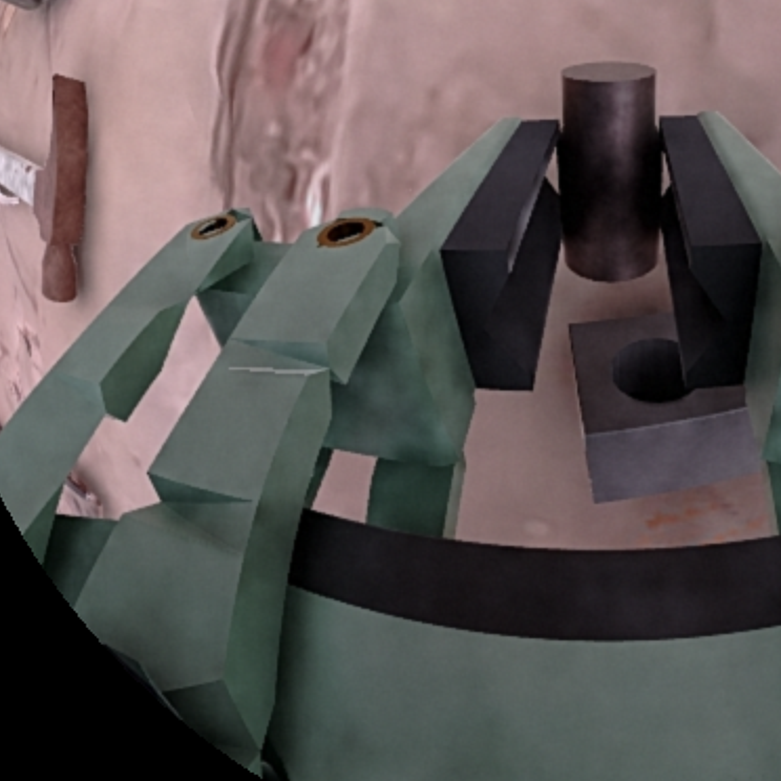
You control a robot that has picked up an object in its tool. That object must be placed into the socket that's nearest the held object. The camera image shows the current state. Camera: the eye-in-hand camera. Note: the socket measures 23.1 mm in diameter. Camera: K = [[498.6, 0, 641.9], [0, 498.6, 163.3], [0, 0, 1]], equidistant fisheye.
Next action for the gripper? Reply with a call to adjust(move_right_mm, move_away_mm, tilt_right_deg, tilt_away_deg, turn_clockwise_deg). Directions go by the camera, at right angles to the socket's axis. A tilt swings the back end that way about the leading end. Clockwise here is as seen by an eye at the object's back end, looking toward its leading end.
adjust(9.9, 2.1, 0, 1, 0)
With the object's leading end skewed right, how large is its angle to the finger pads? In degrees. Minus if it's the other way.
-1.2
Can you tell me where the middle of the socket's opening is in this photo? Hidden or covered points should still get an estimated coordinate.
[656, 368]
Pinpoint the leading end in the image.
[611, 254]
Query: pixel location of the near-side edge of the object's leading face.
[609, 282]
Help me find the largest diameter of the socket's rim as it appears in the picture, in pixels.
94 px
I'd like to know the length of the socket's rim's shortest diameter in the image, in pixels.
64 px
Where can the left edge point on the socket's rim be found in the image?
[609, 368]
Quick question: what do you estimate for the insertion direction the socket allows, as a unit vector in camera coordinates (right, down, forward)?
[0.00, 0.93, 0.36]
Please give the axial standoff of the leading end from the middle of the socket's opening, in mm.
35.2 mm
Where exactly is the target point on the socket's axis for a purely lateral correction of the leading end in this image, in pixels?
[659, 248]
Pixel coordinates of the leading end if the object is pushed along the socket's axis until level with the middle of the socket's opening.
[616, 374]
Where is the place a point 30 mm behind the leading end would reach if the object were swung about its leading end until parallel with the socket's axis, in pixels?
[608, 112]
